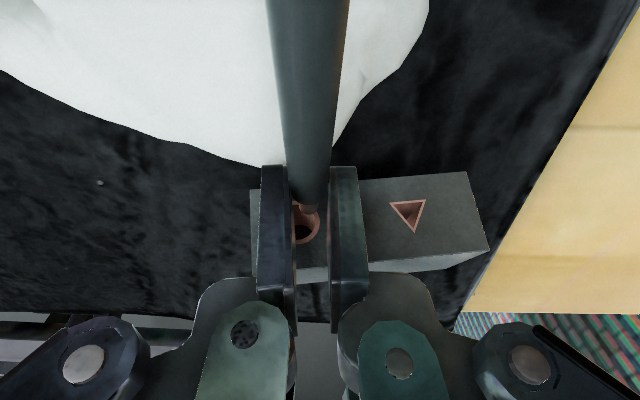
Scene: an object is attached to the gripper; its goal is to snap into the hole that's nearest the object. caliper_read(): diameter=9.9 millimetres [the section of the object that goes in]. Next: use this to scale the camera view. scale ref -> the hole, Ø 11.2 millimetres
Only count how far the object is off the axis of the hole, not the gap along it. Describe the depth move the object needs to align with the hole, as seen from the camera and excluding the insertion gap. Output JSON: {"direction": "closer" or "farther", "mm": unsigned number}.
{"direction": "closer", "mm": 4.8}
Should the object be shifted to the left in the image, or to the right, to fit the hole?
It should be shifted to the left.
